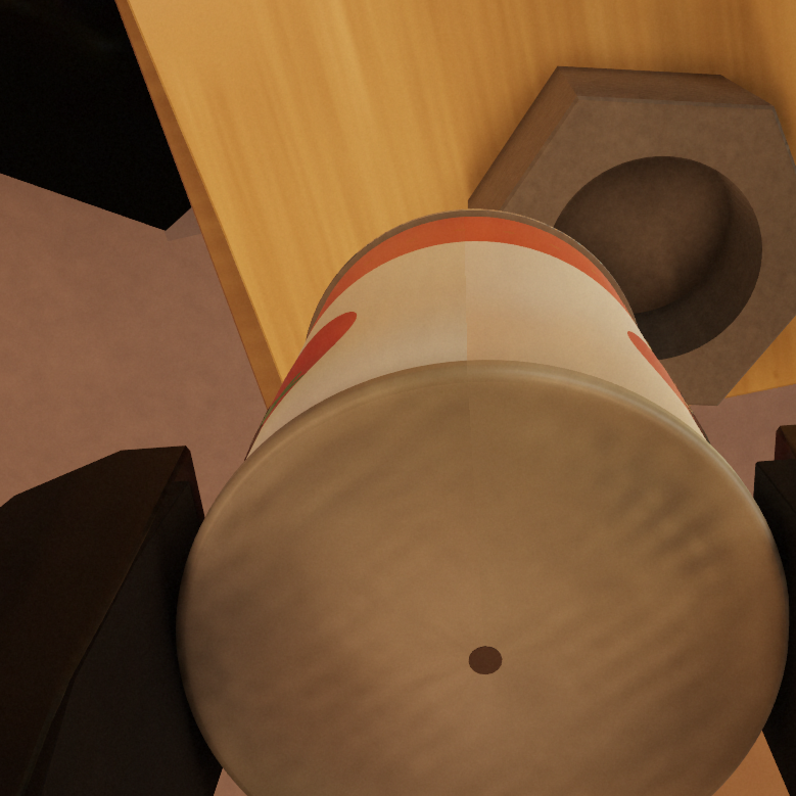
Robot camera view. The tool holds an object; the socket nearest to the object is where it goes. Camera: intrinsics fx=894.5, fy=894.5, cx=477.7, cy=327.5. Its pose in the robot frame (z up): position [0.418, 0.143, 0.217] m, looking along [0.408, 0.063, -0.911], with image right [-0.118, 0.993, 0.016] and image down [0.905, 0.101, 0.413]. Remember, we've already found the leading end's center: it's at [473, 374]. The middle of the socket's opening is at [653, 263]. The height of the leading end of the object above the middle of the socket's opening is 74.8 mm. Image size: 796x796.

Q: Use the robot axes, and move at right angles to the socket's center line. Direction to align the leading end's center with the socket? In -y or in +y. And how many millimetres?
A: 41 mm +y

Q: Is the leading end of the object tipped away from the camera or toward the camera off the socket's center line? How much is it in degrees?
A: 6° away

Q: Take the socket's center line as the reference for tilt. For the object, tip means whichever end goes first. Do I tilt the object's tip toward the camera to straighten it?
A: Yes.

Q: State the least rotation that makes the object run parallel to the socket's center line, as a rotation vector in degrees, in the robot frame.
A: [-1, 6, 0]

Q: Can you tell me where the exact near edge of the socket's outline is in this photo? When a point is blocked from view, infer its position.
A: [625, 162]

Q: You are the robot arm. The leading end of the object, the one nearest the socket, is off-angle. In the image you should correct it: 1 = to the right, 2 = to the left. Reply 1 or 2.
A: 1

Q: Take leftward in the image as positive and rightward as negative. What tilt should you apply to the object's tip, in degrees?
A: -2°

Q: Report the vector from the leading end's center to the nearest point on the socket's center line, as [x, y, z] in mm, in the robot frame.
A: [7.0, 41.2, 0.0]

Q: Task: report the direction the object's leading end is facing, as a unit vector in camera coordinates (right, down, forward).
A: [-0.02, -0.31, 0.95]

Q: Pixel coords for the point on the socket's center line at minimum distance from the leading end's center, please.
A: [755, 446]

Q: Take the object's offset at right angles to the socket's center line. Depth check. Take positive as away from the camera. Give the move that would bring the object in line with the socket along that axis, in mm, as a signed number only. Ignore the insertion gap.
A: +24

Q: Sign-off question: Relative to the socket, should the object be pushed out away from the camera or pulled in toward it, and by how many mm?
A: Out away from the camera, 24 mm

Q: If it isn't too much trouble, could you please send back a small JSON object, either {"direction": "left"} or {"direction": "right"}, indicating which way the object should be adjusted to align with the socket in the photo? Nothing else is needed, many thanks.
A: {"direction": "right"}

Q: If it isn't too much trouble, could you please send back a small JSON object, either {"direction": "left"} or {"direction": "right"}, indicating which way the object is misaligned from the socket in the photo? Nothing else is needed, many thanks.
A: {"direction": "left"}

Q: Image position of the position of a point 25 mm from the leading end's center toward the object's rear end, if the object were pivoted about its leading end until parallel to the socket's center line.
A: [476, 478]

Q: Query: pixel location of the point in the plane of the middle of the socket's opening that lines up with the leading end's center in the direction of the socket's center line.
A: [469, 212]
